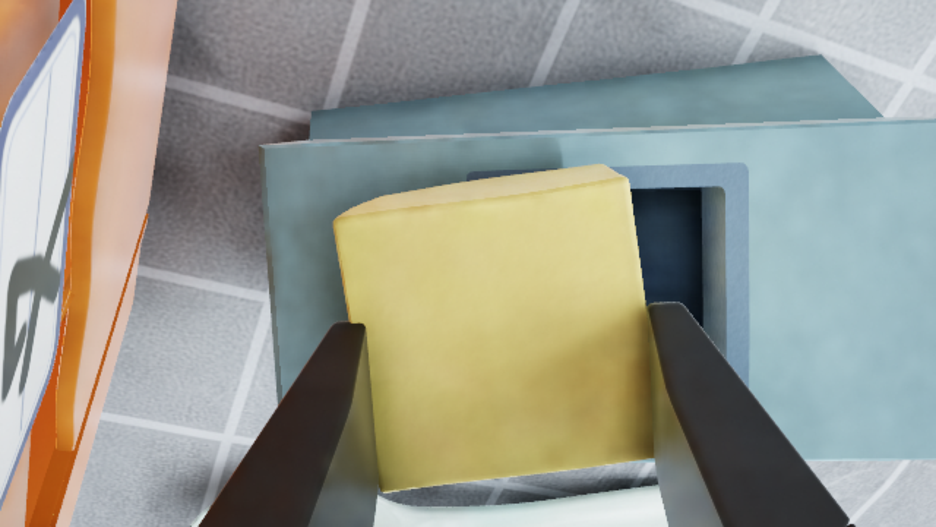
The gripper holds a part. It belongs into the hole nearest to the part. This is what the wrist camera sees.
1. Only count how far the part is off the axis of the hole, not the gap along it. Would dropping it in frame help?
Yes
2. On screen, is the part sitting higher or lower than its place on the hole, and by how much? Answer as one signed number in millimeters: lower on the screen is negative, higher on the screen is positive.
+2.9 mm
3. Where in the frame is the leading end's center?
[506, 288]
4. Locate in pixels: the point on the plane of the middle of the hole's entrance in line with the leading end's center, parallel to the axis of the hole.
[507, 283]
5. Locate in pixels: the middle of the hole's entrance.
[608, 303]
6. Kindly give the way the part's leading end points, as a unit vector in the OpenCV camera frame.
[0.06, -0.17, 0.98]
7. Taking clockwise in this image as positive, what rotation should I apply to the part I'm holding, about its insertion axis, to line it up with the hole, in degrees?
+6°
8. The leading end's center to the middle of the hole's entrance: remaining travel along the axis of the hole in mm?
Unclear when looking along the axis: roughly 0 to 14 mm. A look from the side would help.
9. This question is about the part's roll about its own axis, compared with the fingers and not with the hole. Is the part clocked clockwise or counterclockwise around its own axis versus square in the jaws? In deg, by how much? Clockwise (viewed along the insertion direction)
counterclockwise, 4 degrees
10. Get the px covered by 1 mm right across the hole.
6.4
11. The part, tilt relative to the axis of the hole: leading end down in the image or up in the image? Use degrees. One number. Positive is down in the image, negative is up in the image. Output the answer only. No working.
-1
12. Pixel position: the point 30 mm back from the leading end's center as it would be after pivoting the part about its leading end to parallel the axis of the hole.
[497, 334]
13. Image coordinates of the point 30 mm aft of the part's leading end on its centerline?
[500, 337]
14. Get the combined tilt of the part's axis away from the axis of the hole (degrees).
1 degree
